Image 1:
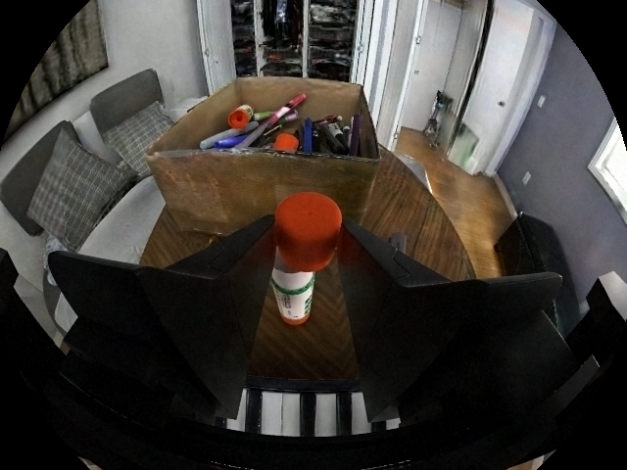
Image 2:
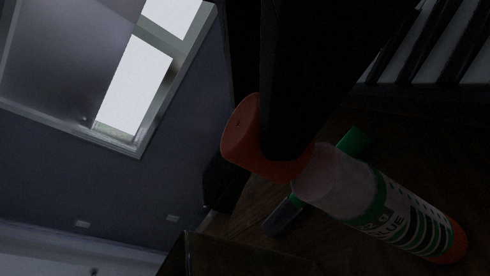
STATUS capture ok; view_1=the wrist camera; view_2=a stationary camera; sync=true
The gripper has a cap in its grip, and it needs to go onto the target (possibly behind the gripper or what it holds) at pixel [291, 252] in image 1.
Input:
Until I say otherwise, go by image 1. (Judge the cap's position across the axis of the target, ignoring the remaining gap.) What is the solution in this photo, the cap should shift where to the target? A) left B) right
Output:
A

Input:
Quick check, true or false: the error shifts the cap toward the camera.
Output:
True

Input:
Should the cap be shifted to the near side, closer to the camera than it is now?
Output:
No

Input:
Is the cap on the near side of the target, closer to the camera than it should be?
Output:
Yes
